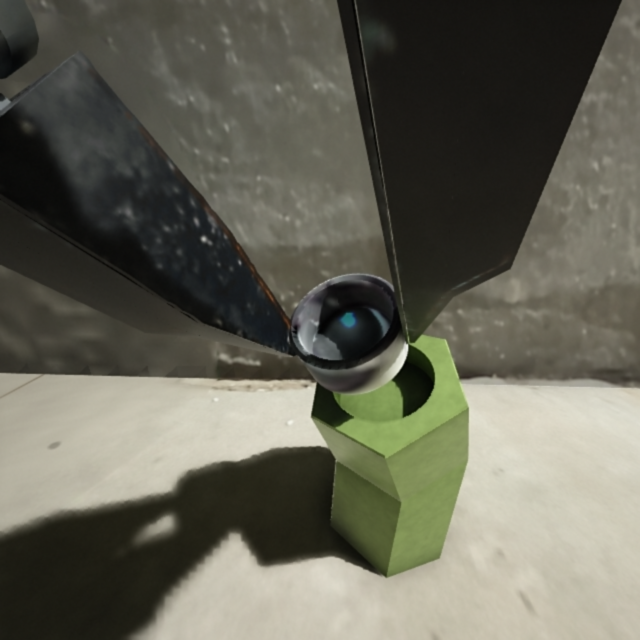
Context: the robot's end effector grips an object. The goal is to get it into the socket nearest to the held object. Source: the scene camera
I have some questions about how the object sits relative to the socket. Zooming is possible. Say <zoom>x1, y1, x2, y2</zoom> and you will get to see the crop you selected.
<zoom>250, 220, 510, 480</zoom>
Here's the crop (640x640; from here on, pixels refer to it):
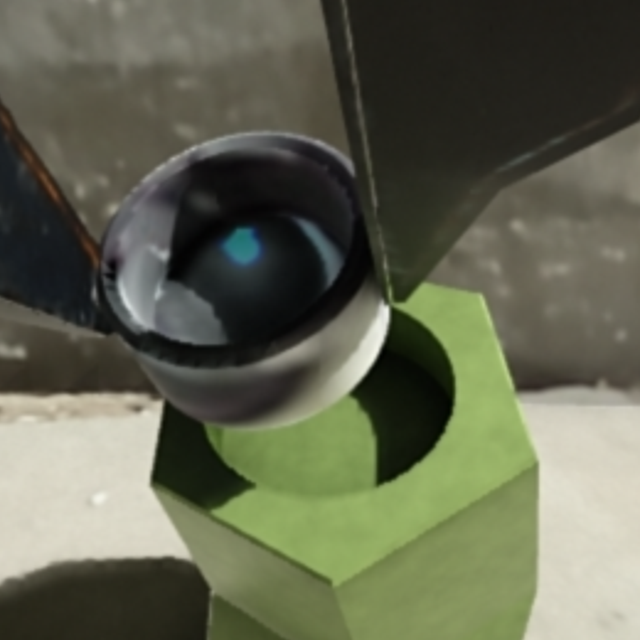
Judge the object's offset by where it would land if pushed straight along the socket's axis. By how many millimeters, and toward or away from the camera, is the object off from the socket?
3.5 mm away from the camera.
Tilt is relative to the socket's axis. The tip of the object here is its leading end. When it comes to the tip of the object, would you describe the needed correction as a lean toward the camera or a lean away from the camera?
Toward
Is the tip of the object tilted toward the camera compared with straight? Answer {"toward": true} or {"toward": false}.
{"toward": false}
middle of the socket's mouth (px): [321, 383]
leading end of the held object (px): [259, 313]
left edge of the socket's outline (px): [202, 416]
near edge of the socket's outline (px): [359, 493]
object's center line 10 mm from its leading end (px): [237, 265]
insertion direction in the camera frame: [0.31, 0.76, 0.57]
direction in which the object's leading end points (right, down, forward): [0.33, 0.59, 0.73]
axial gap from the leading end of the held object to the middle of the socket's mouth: 10.8 mm
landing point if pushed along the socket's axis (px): [279, 372]
